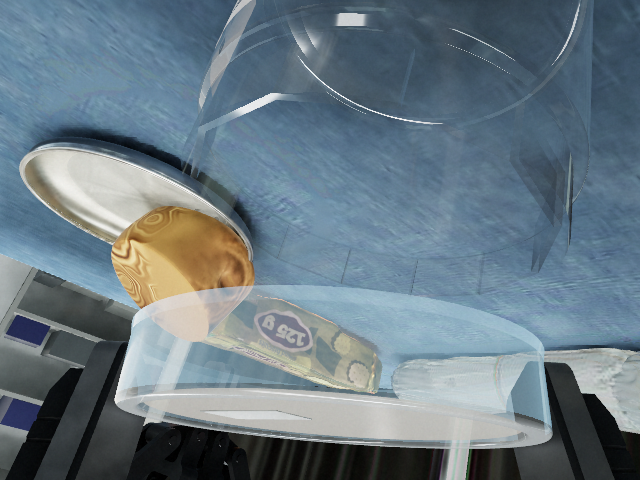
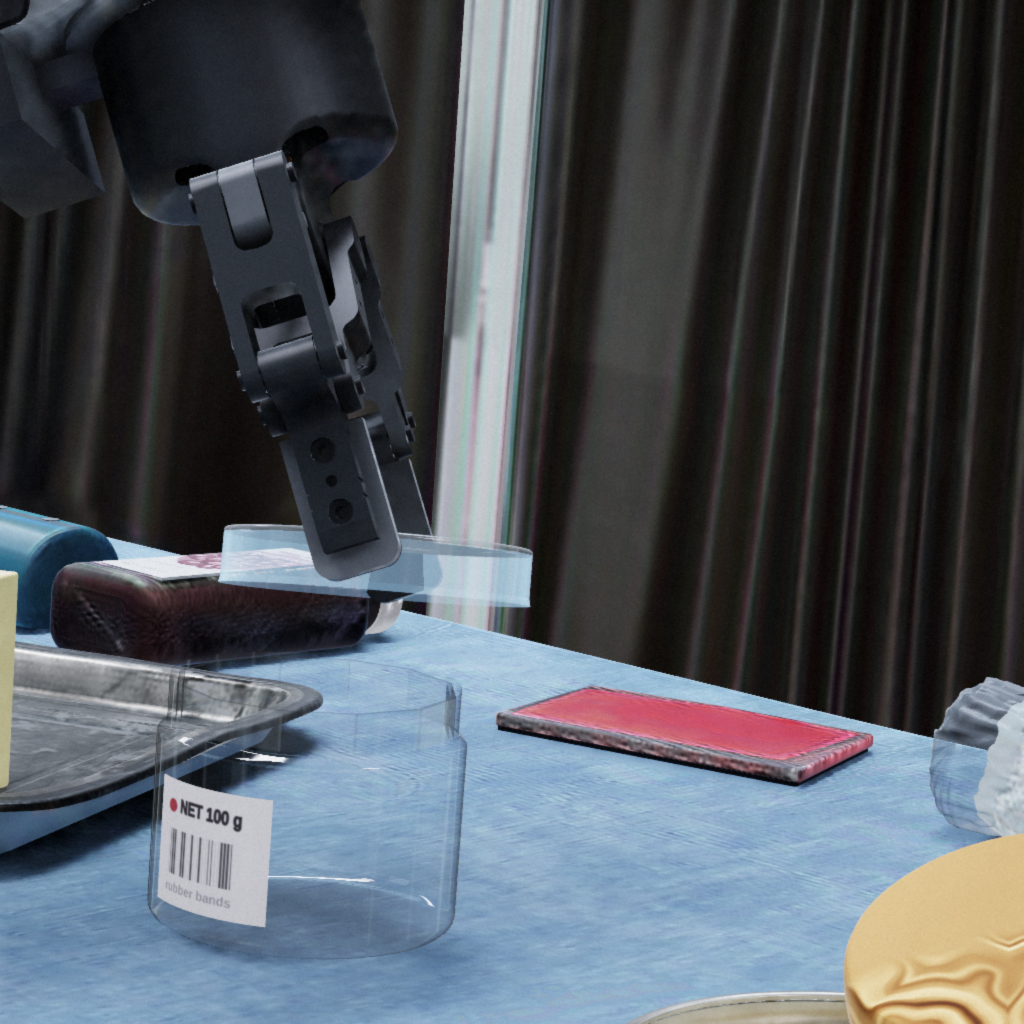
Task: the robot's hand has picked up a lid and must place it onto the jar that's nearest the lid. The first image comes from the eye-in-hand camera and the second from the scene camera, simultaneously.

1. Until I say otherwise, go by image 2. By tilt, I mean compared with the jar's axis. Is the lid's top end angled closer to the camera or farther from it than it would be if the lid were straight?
It's angled farther from the camera.
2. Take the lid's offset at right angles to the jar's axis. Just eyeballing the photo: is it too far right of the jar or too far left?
It's too far right.
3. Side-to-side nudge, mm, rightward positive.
-14 mm
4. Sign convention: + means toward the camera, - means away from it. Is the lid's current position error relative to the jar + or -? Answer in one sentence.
The error is +.
